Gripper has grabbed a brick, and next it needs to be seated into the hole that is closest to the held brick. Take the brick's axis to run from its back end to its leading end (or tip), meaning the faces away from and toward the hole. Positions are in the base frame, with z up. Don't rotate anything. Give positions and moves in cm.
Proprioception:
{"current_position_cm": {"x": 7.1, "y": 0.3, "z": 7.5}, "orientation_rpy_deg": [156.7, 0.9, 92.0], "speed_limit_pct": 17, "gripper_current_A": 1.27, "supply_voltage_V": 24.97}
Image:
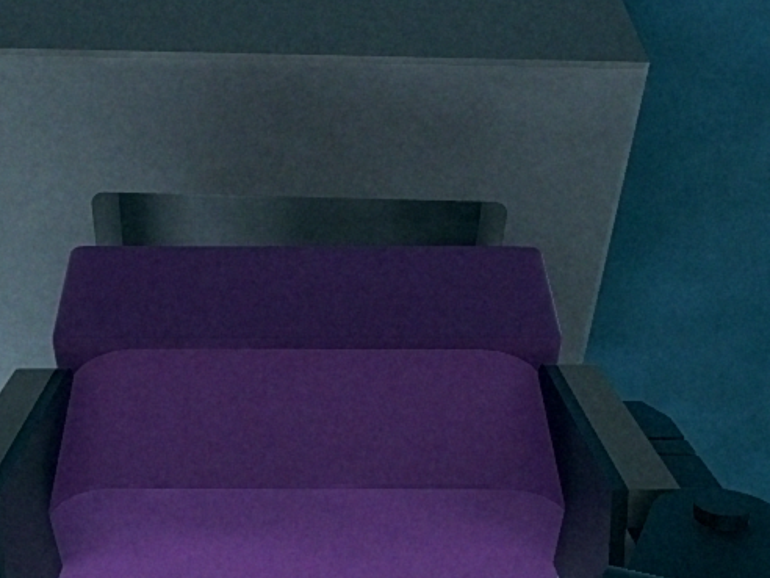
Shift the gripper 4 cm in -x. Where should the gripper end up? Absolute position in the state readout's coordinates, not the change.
{"x": 3.1, "y": 0.3, "z": 7.5}
